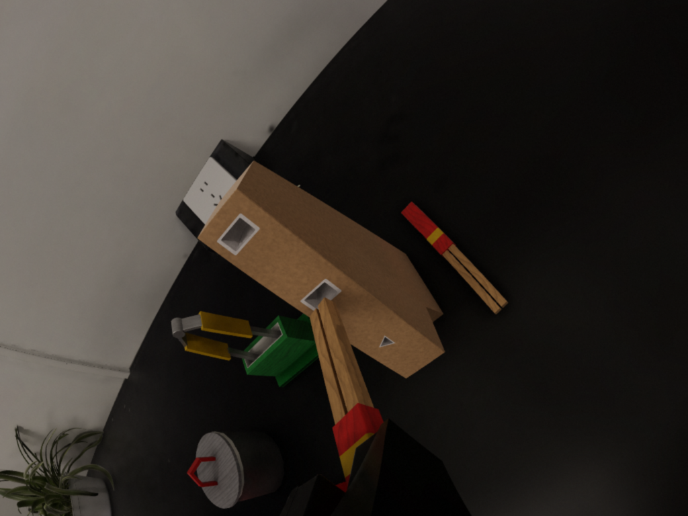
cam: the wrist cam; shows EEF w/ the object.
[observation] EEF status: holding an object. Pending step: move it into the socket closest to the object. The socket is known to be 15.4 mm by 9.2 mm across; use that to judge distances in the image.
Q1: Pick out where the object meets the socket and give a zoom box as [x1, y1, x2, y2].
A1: [250, 240, 400, 390]
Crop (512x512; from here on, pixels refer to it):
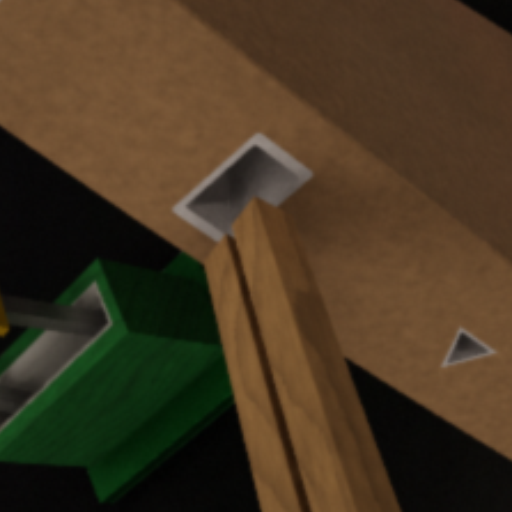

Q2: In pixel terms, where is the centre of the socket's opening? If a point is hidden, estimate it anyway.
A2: (242, 192)

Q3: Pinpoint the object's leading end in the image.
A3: (247, 239)

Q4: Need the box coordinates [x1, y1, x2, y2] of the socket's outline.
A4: [184, 143, 300, 237]

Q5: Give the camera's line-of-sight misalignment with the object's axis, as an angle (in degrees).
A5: 34

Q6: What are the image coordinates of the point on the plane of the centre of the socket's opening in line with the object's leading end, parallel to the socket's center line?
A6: (245, 203)

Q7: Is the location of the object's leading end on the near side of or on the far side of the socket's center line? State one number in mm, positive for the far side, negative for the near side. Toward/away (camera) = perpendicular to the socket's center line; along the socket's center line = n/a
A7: 2.2

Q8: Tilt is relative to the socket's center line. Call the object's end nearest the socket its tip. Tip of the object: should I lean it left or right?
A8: Right.

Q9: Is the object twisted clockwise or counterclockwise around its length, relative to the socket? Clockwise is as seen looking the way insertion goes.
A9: counterclockwise

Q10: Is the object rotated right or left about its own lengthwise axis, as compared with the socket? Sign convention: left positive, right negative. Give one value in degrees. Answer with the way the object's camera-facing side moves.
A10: 7

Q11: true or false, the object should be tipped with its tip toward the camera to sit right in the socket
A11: true

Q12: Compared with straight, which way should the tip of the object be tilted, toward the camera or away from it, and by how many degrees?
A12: Toward the camera, 7°
